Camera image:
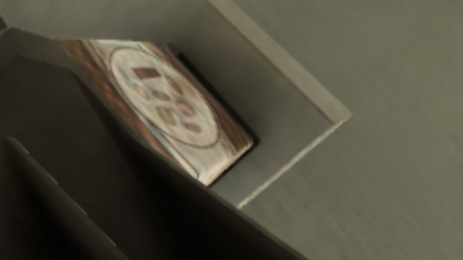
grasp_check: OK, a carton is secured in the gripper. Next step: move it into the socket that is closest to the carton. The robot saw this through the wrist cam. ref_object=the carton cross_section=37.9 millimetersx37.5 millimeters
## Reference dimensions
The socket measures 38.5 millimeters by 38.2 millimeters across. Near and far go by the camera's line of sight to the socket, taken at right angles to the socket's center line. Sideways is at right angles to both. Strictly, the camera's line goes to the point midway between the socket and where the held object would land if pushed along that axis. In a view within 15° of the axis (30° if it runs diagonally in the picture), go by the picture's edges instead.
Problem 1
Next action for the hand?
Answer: Tilt the carton's rear end 5° away from the camera, pivoting on its leading end. Then guide it straight in.

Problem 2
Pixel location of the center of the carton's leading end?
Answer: (161, 131)

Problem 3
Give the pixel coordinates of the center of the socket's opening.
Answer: (171, 129)

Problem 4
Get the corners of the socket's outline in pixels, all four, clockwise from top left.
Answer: (170, 40), (262, 141), (171, 222), (99, 119)

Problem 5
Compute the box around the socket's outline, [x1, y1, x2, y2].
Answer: [99, 40, 262, 222]

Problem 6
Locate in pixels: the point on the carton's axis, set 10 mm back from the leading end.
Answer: (146, 136)

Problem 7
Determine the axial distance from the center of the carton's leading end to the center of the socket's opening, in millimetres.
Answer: 6.5

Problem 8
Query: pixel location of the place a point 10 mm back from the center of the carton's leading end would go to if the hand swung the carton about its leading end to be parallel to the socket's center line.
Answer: (143, 136)

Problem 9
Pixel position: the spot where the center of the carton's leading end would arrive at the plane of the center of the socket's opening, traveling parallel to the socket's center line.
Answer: (172, 128)

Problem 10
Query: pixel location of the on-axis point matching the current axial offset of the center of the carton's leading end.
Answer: (160, 132)
